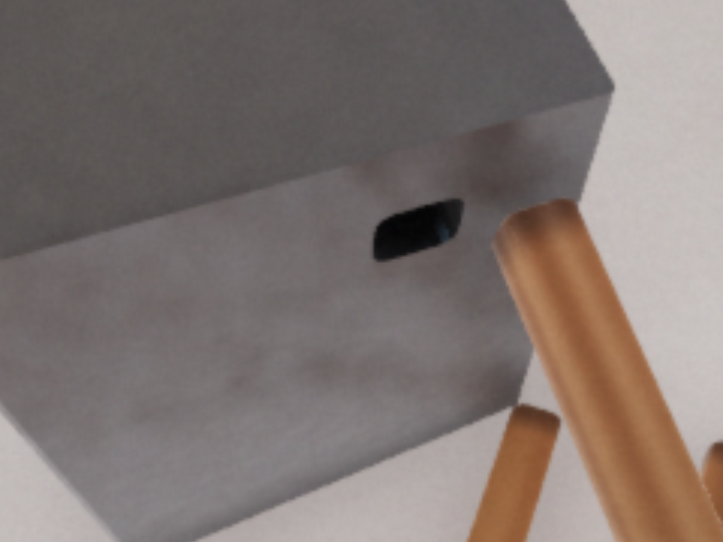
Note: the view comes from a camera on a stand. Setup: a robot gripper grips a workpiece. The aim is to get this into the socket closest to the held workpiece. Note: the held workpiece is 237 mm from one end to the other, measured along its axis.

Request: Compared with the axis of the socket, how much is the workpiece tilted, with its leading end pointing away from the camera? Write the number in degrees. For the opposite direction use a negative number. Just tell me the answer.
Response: -8

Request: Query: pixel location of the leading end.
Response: (530, 217)

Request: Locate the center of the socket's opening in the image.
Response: (418, 230)

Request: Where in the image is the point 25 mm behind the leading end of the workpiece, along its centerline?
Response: (641, 472)

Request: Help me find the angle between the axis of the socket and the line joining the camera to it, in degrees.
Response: 63°

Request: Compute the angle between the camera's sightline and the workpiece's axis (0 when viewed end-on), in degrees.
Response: 73°

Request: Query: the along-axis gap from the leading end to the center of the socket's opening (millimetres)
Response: 3.4 mm

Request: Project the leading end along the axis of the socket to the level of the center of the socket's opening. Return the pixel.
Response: (515, 188)

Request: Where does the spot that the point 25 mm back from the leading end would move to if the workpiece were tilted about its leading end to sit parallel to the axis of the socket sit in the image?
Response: (654, 460)

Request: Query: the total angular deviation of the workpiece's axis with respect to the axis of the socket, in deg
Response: 9°
